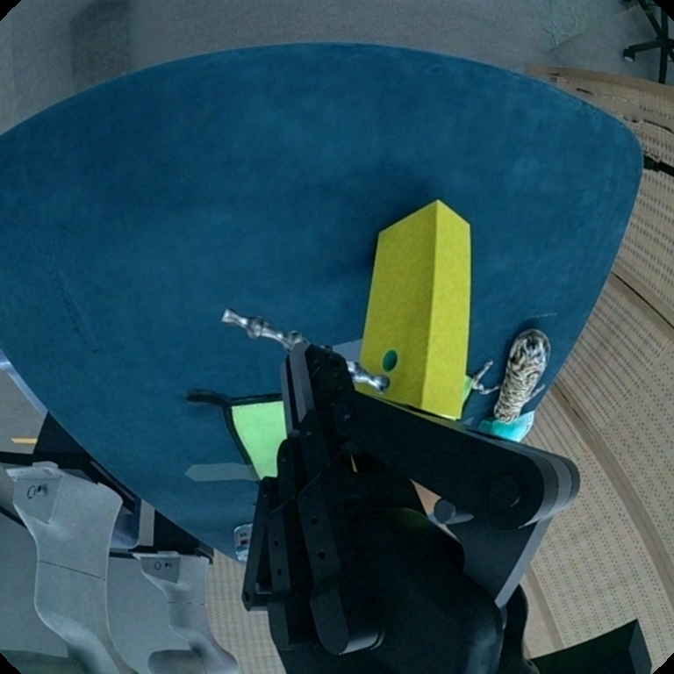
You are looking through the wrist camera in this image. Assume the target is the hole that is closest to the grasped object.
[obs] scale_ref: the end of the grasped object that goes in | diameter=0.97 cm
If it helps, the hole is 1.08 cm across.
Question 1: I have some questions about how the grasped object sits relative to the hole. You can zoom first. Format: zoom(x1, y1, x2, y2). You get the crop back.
zoom(320, 320, 440, 440)
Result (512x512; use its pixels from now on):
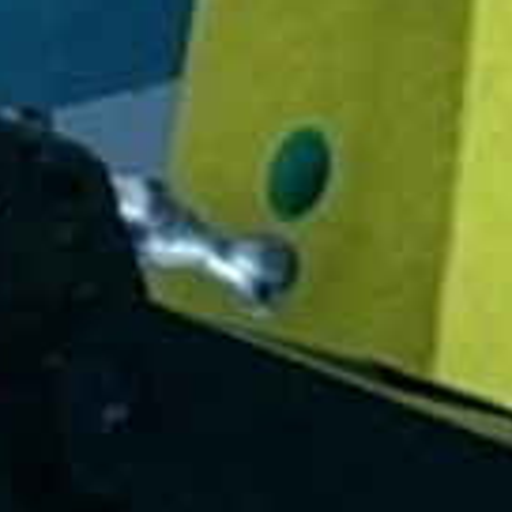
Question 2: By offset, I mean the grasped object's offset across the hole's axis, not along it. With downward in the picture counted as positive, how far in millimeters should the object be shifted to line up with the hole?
-13 mm
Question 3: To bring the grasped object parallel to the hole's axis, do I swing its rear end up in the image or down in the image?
down
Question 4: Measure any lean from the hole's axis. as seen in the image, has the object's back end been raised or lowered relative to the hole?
it's been raised.
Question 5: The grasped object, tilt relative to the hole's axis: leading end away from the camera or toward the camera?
toward
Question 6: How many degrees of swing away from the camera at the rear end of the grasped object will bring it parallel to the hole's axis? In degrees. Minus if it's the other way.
-5
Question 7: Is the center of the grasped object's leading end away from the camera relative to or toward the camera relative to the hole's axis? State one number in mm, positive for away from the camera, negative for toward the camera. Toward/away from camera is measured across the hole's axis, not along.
-10
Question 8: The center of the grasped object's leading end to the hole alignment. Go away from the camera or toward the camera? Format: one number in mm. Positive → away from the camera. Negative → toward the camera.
10
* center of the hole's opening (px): [298, 174]
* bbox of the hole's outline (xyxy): [270, 132, 328, 216]
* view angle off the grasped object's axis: 55 degrees
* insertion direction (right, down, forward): [0.83, 0.28, 0.48]
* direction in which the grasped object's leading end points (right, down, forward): [0.83, 0.39, 0.40]
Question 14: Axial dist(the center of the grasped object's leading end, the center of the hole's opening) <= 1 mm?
no
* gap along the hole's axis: 7 mm
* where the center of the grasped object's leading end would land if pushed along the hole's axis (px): [318, 289]
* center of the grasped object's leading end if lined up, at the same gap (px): [255, 160]
